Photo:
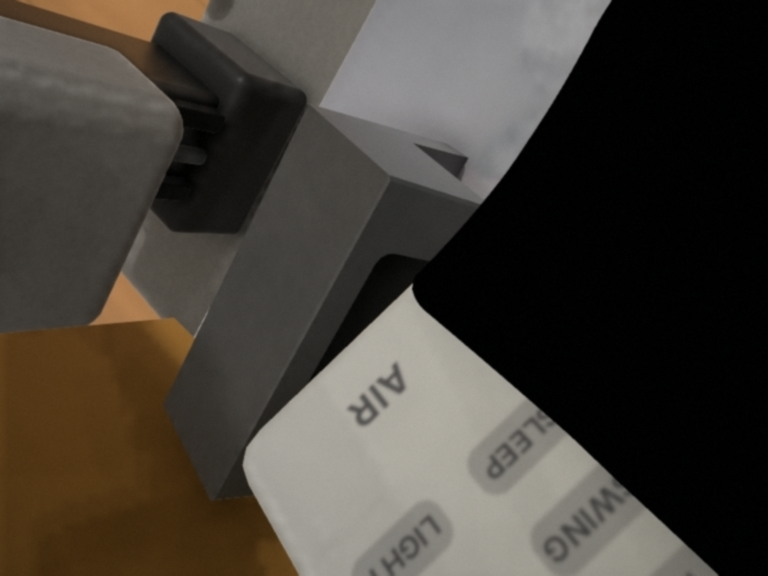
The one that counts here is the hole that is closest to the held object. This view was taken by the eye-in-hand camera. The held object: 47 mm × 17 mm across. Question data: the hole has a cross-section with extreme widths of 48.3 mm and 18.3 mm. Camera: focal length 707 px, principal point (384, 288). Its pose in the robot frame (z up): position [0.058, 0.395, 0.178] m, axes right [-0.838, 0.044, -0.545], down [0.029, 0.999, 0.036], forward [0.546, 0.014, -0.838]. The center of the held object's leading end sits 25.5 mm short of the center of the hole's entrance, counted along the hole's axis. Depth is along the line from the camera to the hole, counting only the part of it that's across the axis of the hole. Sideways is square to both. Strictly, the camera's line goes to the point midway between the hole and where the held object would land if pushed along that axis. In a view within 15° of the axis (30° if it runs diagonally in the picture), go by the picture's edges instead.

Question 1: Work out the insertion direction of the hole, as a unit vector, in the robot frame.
[0.77, -0.59, -0.25]
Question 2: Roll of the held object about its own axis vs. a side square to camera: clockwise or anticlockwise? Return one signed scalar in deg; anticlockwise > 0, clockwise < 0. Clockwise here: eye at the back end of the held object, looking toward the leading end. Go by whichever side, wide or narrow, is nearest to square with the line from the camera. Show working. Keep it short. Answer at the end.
Across its leading end, its midline runs from (265, 459) to (465, 267)
Square to the camera, that would run from (255, 453) to (471, 276)
So it's rolled about 8° anticlockwise
=> 8
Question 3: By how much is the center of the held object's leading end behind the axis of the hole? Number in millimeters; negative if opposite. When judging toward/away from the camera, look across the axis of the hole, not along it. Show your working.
Leading end at (365, 363), hole at (359, 351)
Gap along the axis ≈ 25.5 mm
Pushed straight in, it lands at (291, 271)
Its miss has a component of 103.7 px toward the viewer
Scale that way ≈ 3.27 px/mm
Offset = 103.7 / 3.27 = 31.7 mm
=> -31.7
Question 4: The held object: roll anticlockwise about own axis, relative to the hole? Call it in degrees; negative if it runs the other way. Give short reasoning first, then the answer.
Across its leading end, its midline runs from (265, 459) to (465, 267)
Matched to the hole, that would run from (304, 464) to (434, 248)
So it's rolled about 25° clockwise
=> -25
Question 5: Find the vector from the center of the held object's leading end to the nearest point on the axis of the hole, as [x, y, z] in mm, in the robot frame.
[4.6, 17.3, -26.2]
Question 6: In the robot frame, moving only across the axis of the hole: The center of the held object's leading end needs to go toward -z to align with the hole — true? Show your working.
Move to the right ≈ 0.5 mm, along [-0.62, -0.59, -0.52]
Move away from the viewer ≈ 31.7 mm, along [0.15, 0.55, -0.82]
z: 0.5 × -0.52 + 31.7 × -0.82 = -26.3 mm
=> yes
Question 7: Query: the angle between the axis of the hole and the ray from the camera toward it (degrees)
54
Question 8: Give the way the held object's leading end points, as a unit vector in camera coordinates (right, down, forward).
[-0.54, -0.57, 0.62]
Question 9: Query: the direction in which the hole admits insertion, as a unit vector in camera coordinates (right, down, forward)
[-0.53, -0.57, 0.62]
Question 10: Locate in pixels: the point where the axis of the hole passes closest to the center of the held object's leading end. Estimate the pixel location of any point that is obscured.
(427, 435)
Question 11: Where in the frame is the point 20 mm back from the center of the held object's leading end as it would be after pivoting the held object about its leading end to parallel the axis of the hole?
(439, 456)
